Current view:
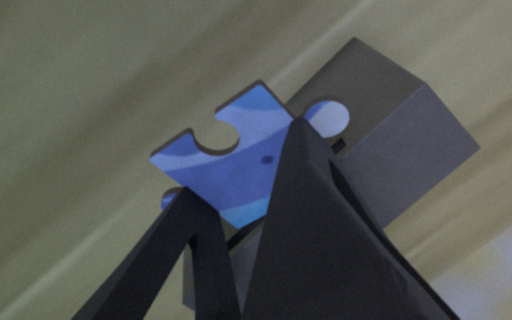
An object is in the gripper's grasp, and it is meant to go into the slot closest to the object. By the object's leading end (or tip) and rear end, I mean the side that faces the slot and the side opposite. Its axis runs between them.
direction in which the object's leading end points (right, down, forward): [0.62, 0.57, 0.54]
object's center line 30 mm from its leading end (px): (224, 142)
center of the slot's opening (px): (270, 207)
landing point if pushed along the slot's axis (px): (298, 208)
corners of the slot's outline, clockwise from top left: (203, 262), (341, 137), (346, 145), (204, 274)
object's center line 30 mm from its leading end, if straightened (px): (216, 140)
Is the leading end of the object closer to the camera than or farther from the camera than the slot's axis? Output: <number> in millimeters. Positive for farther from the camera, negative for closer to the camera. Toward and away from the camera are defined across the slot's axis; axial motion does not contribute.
-14.8
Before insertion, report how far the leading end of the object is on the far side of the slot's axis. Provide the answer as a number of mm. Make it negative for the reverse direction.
-14.8
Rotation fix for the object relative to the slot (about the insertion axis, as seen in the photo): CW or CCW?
CCW
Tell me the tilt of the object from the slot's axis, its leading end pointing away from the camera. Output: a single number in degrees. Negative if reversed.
9
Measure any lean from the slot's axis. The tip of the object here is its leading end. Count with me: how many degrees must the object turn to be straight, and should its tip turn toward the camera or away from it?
9 degrees, toward the camera.
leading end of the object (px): (287, 199)
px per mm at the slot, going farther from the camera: 1.4
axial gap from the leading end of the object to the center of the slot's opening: 5.2 mm
